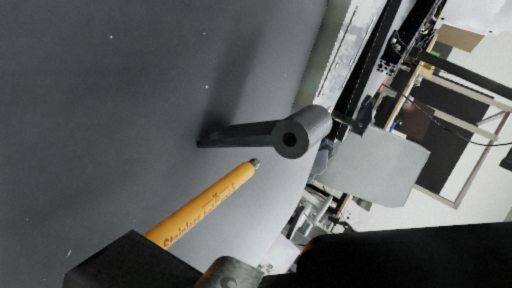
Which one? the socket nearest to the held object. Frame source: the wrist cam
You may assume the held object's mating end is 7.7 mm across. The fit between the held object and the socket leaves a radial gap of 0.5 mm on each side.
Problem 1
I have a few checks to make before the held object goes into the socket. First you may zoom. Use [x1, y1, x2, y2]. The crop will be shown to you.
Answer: [220, 100, 320, 200]
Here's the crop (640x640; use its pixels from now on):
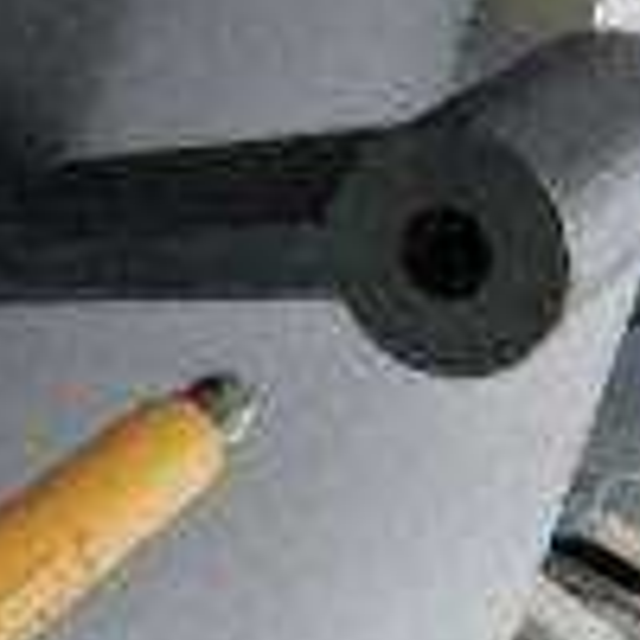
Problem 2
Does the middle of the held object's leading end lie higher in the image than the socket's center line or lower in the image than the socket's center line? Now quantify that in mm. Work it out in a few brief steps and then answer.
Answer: Leading end at (229, 399), socket at (445, 254)
Gap along the axis ≈ 28.3 mm
Pushed straight in, it lands at (373, 298)
Its miss has a component of 55.0 px down in the image
Scale that way ≈ 10.67 px/mm
Offset = 55.0 / 10.67 = 5.2 mm
Answer: 5.2 mm lower
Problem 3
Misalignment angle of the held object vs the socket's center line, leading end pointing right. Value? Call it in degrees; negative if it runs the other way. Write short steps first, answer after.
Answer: Leading end at (229, 399)
30 mm back along its center line: (70, 524)
If it were straight, that would be at (28, 540)
The difference has a component of 42.0 px right
At about 12.85 px/mm, that's 42.0 / 12.85 = 3.3 mm
Its rear end leans asin(3.3 / 30) = 6° that way, so its leading end points left
Answer: -6
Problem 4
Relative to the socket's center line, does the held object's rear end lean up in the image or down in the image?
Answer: up
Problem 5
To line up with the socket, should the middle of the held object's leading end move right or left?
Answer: right
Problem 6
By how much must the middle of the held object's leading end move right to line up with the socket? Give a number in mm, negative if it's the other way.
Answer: 6.7
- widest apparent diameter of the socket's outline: 99 px
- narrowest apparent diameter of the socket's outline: 88 px
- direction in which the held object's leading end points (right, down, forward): [0.36, -0.24, 0.90]
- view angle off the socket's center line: 28 degrees
